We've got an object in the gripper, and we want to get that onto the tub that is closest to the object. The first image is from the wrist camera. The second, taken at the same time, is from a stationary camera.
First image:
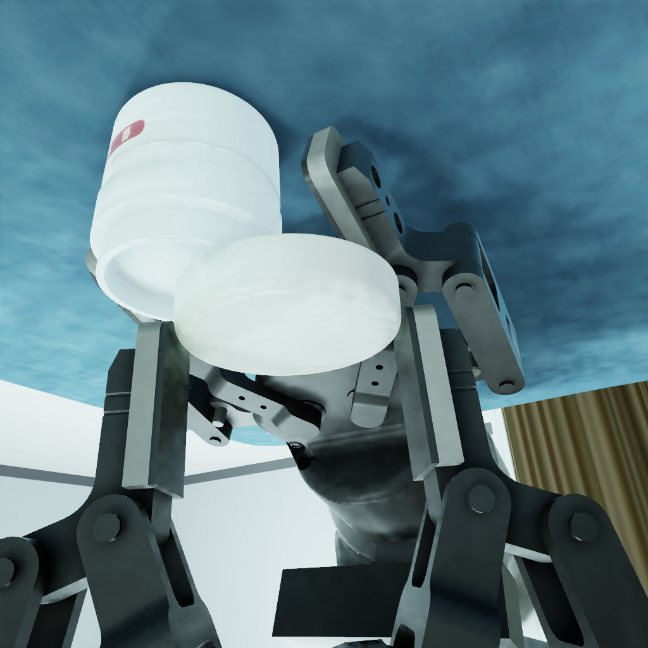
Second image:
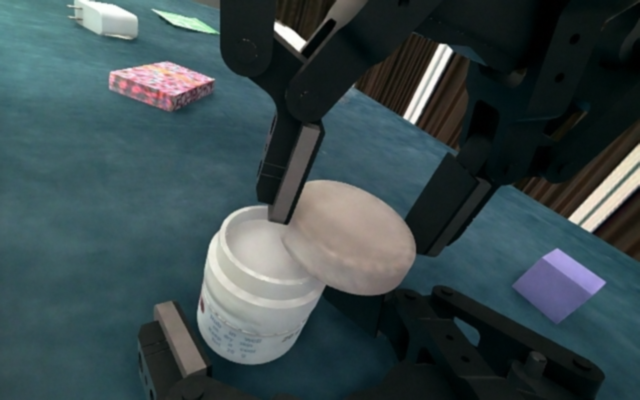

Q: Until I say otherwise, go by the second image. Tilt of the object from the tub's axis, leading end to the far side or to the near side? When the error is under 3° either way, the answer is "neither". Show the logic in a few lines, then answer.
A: Leading end at (343, 240)
10 mm back along its center line: (352, 221)
If it were straight, that would be at (352, 221)
The difference has a component of 0.1 px to the near side
At about 1.35 px/mm, that's 0.1 / 1.35 = 0.1 mm
Its rear end leans asin(0.1 / 10) = 1° that way, so its leading end points to the far side
Final answer: neither

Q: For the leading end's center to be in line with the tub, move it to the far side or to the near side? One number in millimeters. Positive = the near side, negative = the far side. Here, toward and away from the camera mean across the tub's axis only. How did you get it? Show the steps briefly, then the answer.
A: The second image: leading end at (343, 240), tub at (277, 239)
The first image: leading end at (288, 296), tub at (187, 287)
Let g be the gap along the axis, d the offset away from the second image's camera, and s the offset to the right in the second image
s ≈ 24.0 mm
In the second image it looks 8.5 mm out along the axis: 0.77 g + 0.63 d - 0.08 s = 8.5
In the first image it looks 0.0 mm out along the axis: 0.87 g - 0.5 d + 0.04 s = 0.0
Solving: g = 4.9 mm, d = 10.5 mm
Final answer: 10.5

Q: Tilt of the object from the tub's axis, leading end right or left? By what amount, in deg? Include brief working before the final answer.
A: Leading end at (343, 240)
10 mm back along its center line: (352, 221)
If it were straight, that would be at (352, 221)
The difference has a component of 0.5 px right
At about 2.54 px/mm, that's 0.5 / 2.54 = 0.2 mm
Its rear end leans asin(0.2 / 10) = 1° that way, so its leading end points left
Final answer: Left, 1°

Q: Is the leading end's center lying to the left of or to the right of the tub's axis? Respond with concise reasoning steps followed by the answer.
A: Leading end at (343, 240), tub at (277, 239)
Gap along the axis ≈ 4.8 mm
Pushed straight on, it lands at (338, 248)
Its miss has a component of 59.4 px right
Scale that way ≈ 2.47 px/mm
Offset = 59.4 / 2.47 = 24.0 mm
Final answer: Right
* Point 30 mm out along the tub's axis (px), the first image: (178, 398)
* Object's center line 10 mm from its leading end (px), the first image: (289, 332)
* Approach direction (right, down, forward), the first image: [-0.05, -0.90, 0.44]
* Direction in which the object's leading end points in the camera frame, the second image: [-0.34, 0.79, 0.51]
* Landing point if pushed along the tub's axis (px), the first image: (288, 280)

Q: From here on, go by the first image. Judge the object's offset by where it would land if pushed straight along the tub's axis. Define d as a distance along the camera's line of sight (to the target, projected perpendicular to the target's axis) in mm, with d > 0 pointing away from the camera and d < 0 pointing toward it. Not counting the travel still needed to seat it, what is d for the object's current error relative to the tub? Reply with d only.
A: -5.7

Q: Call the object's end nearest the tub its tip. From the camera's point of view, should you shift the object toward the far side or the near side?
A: The far side
